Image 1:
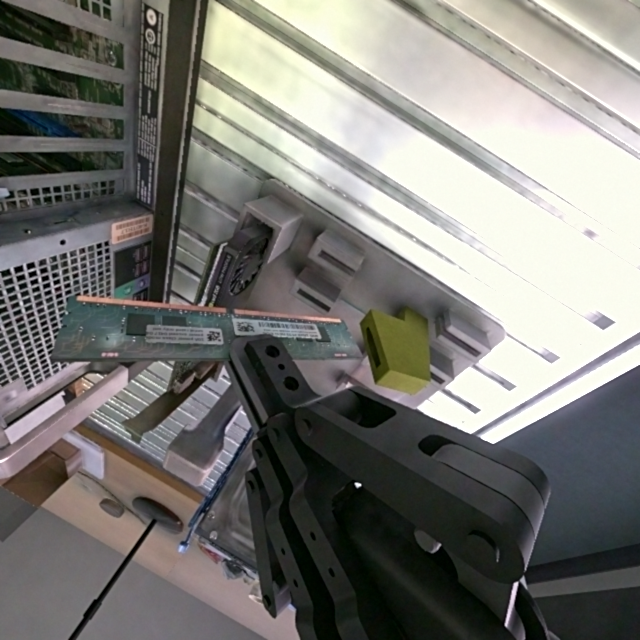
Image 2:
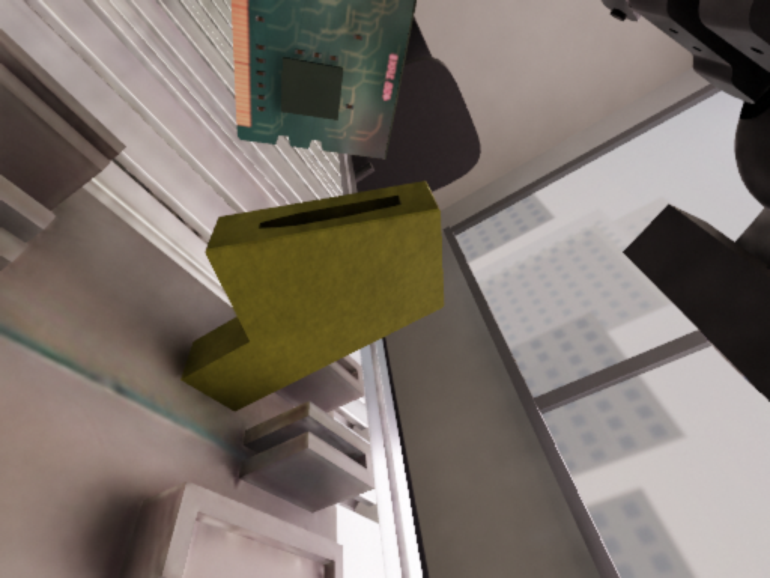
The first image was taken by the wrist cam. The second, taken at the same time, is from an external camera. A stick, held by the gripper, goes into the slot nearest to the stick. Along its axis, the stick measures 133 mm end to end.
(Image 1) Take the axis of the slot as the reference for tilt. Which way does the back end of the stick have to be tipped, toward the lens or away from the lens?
Away from the lens
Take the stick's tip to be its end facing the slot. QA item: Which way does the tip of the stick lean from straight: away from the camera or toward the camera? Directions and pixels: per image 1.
The tip leans 13.3° away from the camera.
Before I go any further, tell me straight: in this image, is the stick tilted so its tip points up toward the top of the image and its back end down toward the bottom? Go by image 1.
Yes
